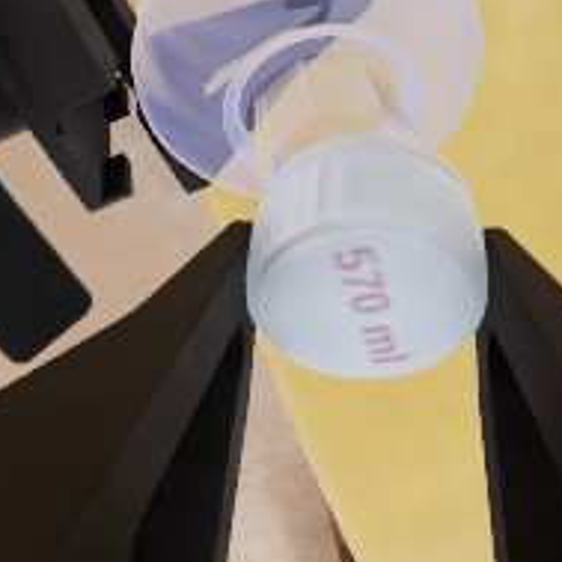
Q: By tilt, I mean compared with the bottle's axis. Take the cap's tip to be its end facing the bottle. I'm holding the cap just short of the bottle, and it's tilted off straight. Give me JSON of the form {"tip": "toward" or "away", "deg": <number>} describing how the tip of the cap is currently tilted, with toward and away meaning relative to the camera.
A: {"tip": "away", "deg": 5}
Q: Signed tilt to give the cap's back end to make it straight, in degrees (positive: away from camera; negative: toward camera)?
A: +5°
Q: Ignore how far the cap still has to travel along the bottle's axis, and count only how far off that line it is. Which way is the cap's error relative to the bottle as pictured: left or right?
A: Right
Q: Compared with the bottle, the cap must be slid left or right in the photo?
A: Left
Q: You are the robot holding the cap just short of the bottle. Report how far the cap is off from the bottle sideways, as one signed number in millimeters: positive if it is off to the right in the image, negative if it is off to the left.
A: +1 mm
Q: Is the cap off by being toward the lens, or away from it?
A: Toward the lens, 3 mm.
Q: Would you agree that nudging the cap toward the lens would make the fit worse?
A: Yes
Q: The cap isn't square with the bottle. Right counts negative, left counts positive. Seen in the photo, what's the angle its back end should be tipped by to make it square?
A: -12°
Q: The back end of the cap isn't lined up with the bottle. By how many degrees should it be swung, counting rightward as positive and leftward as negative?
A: +12°
